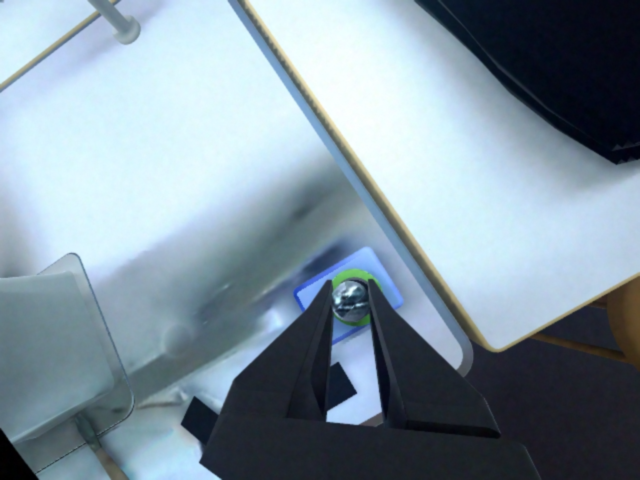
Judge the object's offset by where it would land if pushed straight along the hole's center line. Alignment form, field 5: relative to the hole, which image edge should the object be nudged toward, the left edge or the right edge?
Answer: Right edge

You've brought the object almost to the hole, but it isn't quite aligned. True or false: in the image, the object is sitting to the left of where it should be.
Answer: True
